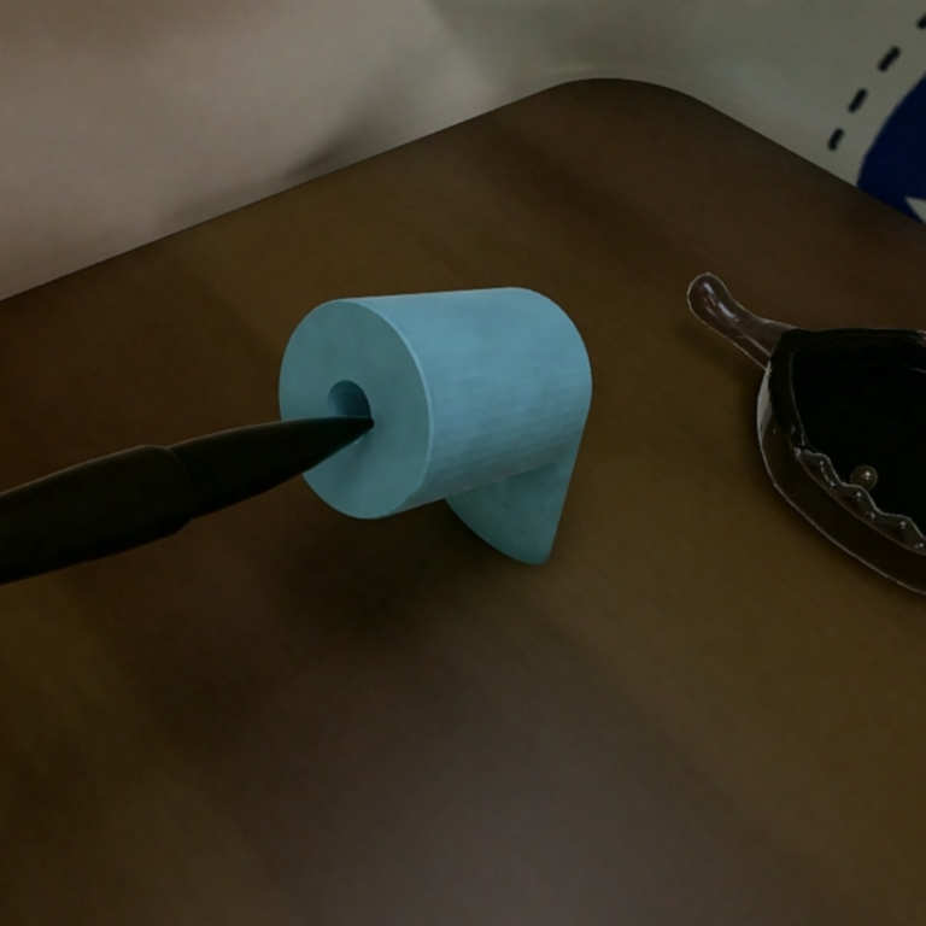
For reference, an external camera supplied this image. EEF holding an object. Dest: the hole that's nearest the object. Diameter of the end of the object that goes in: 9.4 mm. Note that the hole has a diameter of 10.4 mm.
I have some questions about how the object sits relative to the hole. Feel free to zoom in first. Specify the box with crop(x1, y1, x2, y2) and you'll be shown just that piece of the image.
crop(130, 290, 440, 600)
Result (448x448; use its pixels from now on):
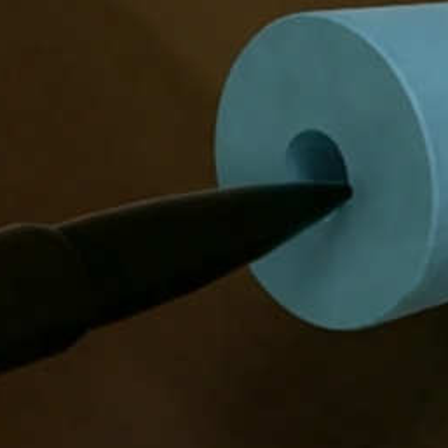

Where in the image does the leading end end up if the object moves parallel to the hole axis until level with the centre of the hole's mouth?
(352, 189)

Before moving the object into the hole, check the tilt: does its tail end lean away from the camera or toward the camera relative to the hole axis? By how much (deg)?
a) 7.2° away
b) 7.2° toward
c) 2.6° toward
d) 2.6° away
c

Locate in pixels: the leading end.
(349, 189)

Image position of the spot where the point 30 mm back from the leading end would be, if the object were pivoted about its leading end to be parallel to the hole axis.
(114, 239)

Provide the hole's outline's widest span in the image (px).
93 px

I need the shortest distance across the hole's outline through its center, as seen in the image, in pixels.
62 px

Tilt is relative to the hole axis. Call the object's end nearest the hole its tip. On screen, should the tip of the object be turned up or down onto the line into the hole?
down

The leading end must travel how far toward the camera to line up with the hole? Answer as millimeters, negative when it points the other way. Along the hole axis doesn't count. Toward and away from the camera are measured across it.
-5

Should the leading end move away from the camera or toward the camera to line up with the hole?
Away

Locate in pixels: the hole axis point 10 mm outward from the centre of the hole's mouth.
(245, 189)

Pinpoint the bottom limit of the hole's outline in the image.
(325, 221)

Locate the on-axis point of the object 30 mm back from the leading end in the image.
(128, 260)

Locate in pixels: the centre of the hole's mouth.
(315, 175)
